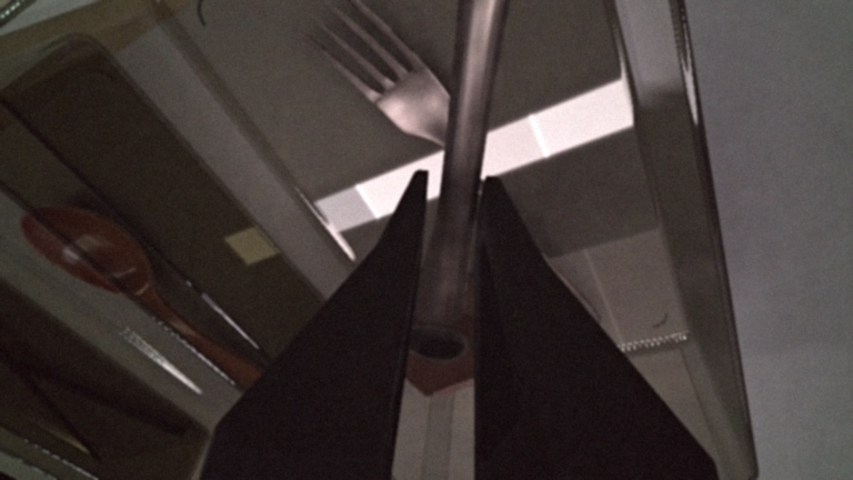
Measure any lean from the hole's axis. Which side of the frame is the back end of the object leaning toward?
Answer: Right
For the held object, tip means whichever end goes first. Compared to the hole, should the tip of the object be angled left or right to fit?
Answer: Right.
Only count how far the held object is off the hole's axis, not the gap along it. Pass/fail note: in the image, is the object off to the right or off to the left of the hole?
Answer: Off to the right
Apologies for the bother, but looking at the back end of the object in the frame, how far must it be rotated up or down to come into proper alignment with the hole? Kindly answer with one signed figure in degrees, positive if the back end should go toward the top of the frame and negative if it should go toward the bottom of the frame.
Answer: -22°
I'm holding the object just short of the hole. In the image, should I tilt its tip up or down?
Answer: Up
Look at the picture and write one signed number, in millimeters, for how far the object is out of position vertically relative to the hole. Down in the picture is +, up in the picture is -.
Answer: -6.4 mm
